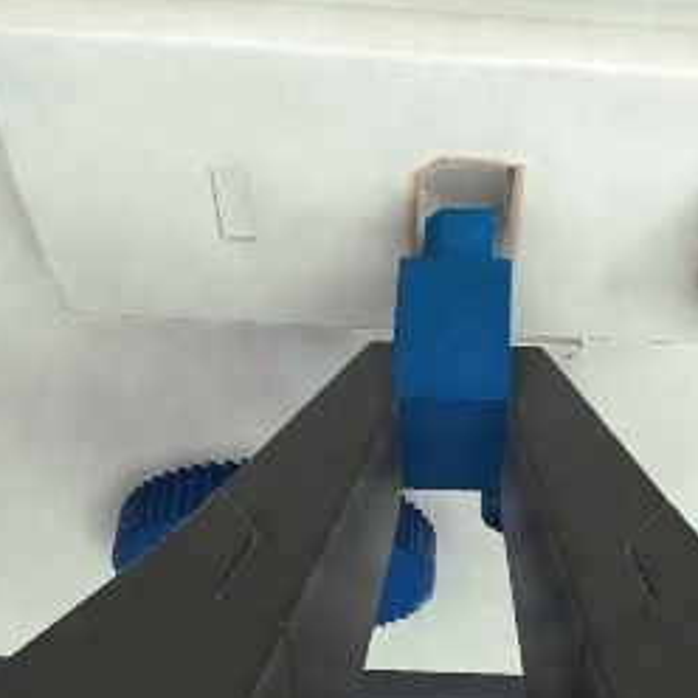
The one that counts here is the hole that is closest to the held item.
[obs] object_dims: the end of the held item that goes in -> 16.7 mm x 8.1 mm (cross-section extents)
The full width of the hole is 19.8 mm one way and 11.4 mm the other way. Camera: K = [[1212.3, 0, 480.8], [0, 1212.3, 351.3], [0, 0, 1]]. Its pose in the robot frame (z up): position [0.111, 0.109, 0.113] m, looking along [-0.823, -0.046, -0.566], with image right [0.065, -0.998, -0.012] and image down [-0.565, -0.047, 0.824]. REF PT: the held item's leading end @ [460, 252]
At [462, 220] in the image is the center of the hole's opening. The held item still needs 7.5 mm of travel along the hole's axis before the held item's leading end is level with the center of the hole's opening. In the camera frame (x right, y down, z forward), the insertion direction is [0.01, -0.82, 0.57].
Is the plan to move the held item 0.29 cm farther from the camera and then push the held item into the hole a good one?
No. Tilt the held item's rear end 2.4° closer to the camera, pivoting on its leading end. Twist it 3.4° clockwise, as seen from its rear end. Then make that move, and slide it straight in.
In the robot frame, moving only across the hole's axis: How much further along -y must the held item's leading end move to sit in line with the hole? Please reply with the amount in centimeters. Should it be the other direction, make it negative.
0.03
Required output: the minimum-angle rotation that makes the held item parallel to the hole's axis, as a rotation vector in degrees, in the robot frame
[1, 2, 0]
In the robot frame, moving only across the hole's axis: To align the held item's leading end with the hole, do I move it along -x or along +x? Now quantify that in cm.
-x, 0.29 cm
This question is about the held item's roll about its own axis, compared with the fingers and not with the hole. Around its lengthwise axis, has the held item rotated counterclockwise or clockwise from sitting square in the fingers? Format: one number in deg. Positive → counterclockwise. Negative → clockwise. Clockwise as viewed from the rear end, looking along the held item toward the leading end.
1.0
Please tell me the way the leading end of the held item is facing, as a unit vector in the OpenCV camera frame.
[0.03, -0.85, 0.53]
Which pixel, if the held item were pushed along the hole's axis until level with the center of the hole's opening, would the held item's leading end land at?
[462, 204]
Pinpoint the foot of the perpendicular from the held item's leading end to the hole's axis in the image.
[461, 267]
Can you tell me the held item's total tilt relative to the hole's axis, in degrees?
2.5°
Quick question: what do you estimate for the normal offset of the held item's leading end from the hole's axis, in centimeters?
0.29 cm
